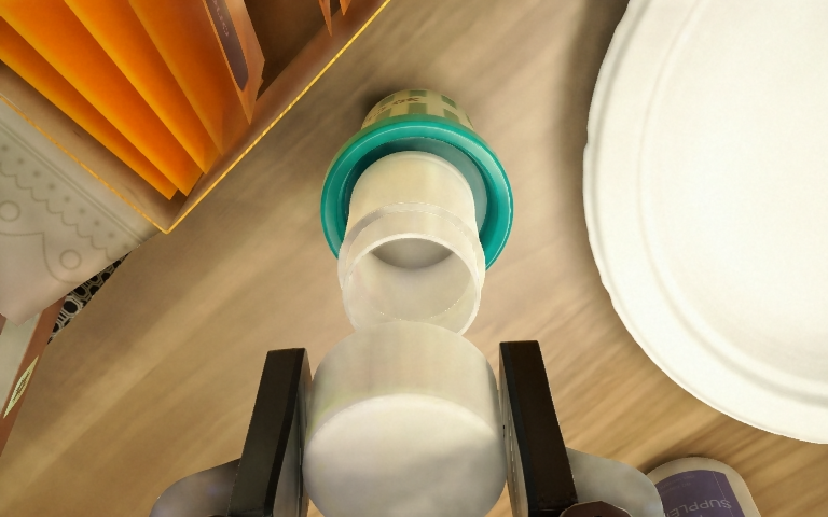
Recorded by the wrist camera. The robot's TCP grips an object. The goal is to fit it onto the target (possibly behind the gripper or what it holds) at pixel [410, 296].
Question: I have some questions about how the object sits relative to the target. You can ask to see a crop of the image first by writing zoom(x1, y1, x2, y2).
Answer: zoom(230, 57, 690, 517)
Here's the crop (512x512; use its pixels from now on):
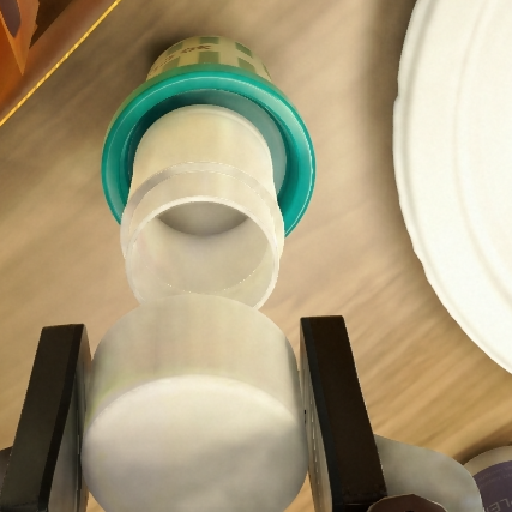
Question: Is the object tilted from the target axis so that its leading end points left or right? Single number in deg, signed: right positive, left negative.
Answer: -2
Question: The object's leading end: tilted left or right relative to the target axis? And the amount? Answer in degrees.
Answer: left, 2°
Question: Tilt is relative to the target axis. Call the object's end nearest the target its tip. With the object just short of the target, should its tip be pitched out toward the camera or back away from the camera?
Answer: Back away from the camera
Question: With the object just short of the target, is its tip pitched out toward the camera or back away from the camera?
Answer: Out toward the camera
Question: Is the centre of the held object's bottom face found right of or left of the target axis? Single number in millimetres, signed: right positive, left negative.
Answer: -0.5
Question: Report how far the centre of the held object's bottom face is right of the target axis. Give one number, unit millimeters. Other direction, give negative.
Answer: -0.5
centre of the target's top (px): (201, 266)
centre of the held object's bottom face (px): (194, 377)
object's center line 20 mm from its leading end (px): (194, 471)
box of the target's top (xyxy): [124, 196, 279, 332]
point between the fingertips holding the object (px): (195, 362)
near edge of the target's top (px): (204, 195)
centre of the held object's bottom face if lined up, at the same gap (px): (197, 377)
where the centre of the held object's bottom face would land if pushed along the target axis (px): (198, 266)
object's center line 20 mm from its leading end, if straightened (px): (191, 463)
